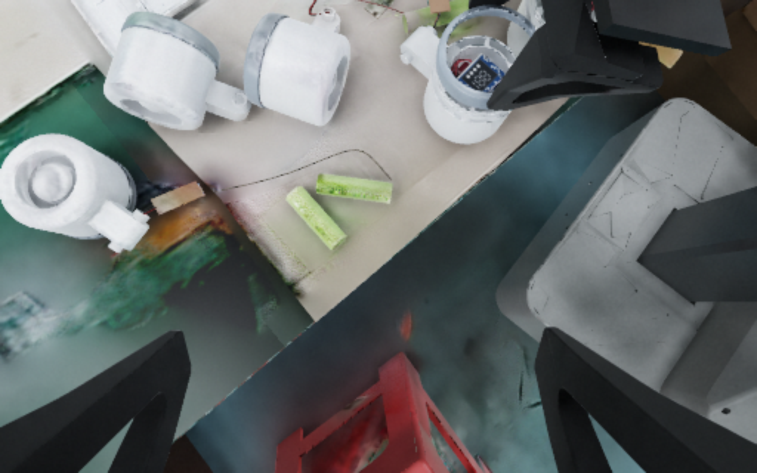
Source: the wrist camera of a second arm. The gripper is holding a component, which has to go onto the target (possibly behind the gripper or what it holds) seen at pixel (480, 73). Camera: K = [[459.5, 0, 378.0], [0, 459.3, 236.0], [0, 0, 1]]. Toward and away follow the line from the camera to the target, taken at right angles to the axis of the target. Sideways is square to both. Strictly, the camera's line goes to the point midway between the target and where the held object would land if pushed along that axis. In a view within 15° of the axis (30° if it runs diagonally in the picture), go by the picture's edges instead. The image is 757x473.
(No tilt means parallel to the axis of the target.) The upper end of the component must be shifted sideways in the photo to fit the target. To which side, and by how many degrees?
Right, 6°
